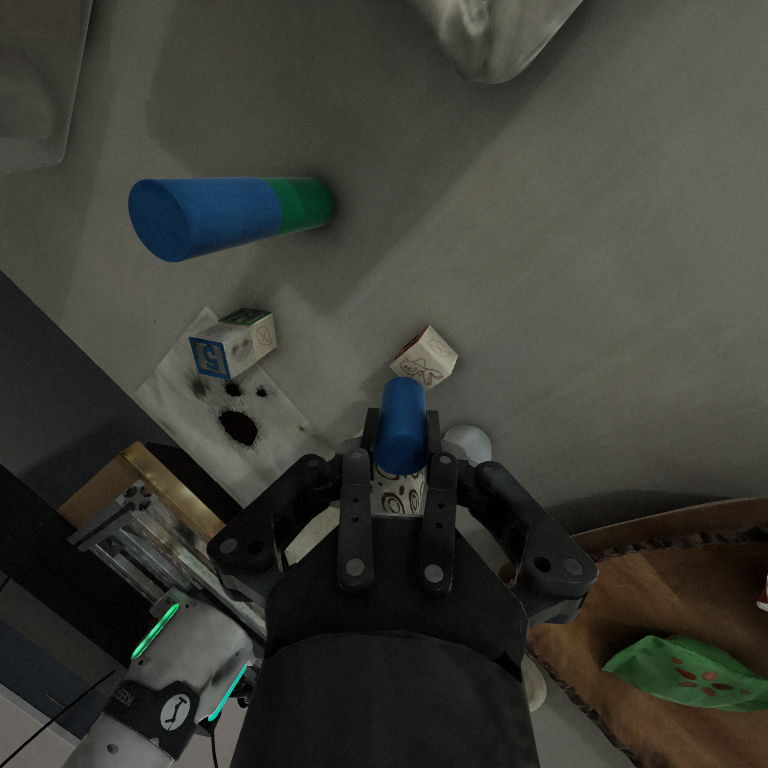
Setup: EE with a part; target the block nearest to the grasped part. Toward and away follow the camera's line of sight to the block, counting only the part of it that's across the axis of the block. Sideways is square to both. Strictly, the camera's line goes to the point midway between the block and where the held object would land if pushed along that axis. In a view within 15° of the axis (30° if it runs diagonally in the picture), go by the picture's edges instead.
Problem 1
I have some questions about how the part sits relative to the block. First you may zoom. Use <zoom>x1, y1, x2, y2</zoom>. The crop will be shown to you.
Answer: <zoom>300, 260, 510, 470</zoom>
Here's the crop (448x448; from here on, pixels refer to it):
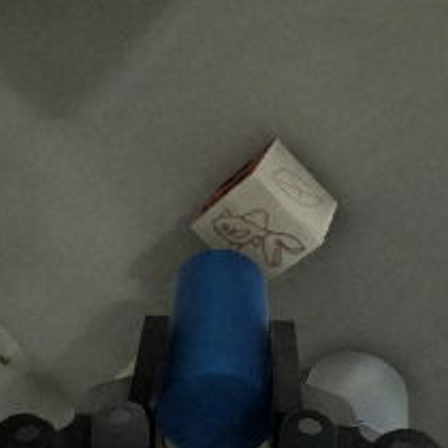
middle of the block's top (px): [253, 235]
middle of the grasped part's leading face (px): [219, 288]
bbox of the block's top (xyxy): [187, 171, 322, 294]
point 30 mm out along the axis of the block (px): [225, 285]
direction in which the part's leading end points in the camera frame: [0.06, -0.51, 0.86]
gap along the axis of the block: 7.0 mm
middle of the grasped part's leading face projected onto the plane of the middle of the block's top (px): [226, 277]
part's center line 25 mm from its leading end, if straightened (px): [194, 332]
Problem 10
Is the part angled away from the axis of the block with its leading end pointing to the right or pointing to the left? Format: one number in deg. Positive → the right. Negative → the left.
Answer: -14
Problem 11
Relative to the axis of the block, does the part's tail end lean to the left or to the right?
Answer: right
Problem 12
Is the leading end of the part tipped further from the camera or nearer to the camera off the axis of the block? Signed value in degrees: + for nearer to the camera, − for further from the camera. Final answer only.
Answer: -7
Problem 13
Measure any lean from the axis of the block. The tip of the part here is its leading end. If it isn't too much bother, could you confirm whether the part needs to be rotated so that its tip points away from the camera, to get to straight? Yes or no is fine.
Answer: No
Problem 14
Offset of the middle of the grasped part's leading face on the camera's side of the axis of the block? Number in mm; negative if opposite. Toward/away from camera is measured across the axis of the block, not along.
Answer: -18.6
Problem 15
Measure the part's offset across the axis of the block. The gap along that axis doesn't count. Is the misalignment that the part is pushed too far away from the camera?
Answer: Yes
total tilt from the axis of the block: 16°
